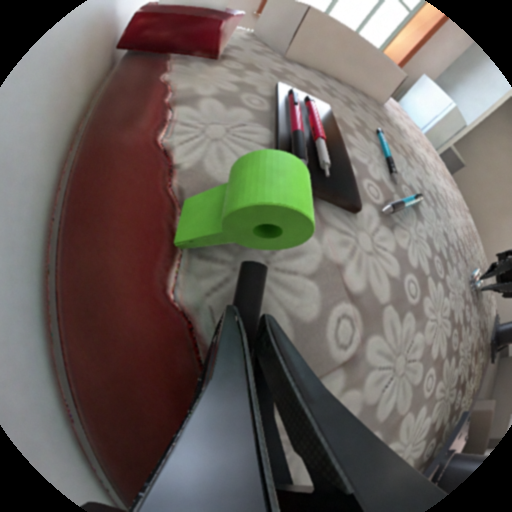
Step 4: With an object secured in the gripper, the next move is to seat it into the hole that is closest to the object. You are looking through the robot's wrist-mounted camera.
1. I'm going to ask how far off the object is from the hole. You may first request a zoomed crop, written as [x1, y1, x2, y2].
[160, 190, 310, 340]
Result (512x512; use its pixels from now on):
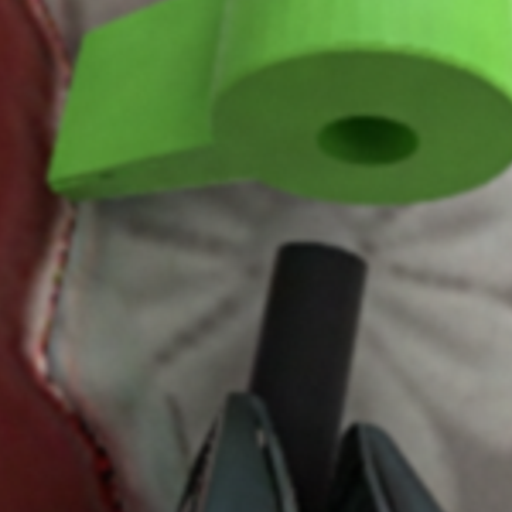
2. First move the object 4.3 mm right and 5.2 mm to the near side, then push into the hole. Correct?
No. Swing the object's rear end 7° right, pivoting on its leading end. Then make that move, and guide it straight in.
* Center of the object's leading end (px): (321,260)
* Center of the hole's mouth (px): (367,142)
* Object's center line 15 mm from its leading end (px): (296,396)
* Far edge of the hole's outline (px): (365,165)
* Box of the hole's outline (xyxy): [315, 115, 419, 165]
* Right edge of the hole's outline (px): (419,145)
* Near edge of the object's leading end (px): (321,242)
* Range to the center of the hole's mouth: 7.8 cm
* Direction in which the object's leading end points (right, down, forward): [0.17, -0.91, 0.38]
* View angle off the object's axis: 71°
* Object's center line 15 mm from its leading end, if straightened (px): (312,398)
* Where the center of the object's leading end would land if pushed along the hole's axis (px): (328,162)
